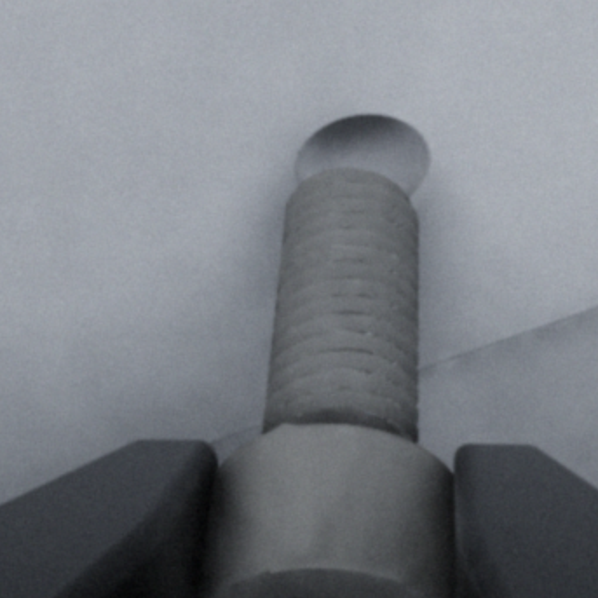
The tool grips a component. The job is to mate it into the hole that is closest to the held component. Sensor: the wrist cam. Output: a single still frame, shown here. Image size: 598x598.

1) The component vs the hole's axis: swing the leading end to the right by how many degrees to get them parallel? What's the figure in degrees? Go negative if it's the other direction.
-8
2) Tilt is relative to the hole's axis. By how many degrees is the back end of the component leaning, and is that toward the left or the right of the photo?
8°, toward the left.
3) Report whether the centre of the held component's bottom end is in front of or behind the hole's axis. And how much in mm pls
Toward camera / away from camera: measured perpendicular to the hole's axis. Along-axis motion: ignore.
In front, 3.7 mm
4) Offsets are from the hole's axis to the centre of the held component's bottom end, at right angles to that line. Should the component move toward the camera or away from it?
away
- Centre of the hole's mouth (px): (362, 168)
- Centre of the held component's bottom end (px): (351, 217)
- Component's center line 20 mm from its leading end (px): (336, 493)
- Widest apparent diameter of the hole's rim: 133 px
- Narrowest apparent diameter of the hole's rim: 97 px
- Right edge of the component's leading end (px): (420, 213)
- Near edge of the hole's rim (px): (354, 117)
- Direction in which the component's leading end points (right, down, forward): [0.07, -0.69, 0.72]
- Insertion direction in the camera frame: [-0.08, -0.69, 0.72]
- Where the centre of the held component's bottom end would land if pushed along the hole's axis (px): (338, 130)
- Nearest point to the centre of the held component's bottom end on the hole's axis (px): (377, 254)
